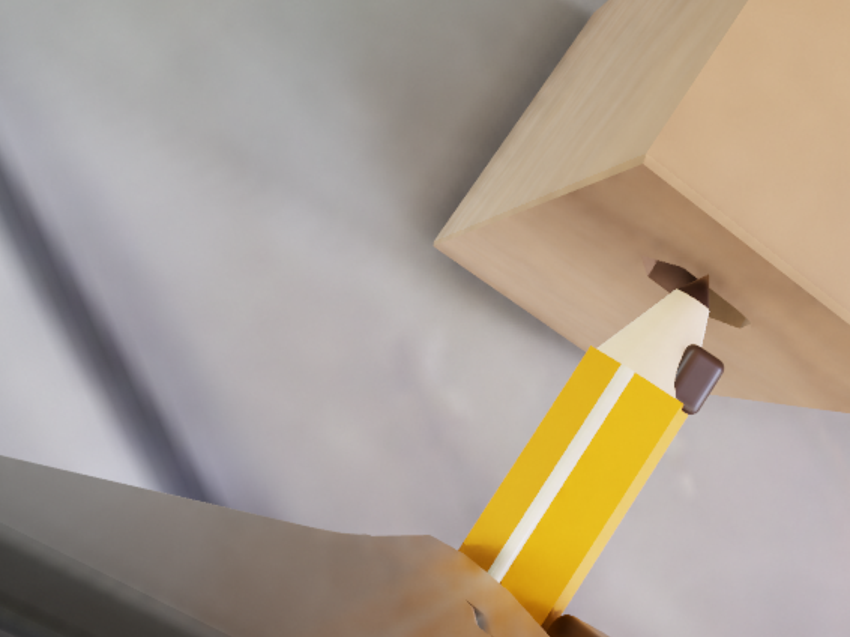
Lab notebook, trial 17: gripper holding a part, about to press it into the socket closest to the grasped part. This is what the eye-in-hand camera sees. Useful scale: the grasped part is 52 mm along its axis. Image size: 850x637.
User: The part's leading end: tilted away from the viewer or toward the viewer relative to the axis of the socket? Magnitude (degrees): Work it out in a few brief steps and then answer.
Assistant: If it were straight, the part would be seen about 75° from end-on
It's seen about 82° from end-on
Its rear end leans 82 - 75 = 7° away from the viewer, so its leading end points toward the viewer
=> Toward, 7°

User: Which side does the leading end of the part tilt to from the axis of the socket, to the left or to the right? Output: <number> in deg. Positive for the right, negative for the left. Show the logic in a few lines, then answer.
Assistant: Leading end at [709, 274]
20 mm back along its center line: [573, 485]
If it were straight, that would be at [574, 486]
The difference has a component of 1.0 px to the left
At about 12.82 px/mm, that's 1.0 / 12.82 = 0.1 mm
Its rear end leans asin(0.1 / 20) = 0° that way
=> 0

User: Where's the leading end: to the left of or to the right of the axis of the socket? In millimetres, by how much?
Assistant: Right, 0.3 mm

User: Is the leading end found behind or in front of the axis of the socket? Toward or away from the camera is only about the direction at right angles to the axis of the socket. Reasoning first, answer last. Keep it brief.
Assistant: Leading end at [709, 274], socket at [693, 293]
Gap along the axis ≈ 0.0 mm
Pushed straight in, it lands at [709, 273]
Its miss has a component of 24.8 px toward the viewer
Scale that way ≈ 2.87 px/mm
Offset = 24.8 / 2.87 = 8.6 mm
=> In front
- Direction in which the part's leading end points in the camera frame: [0.53, -0.84, 0.09]
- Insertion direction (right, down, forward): [0.52, -0.83, 0.21]
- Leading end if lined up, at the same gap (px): [693, 293]
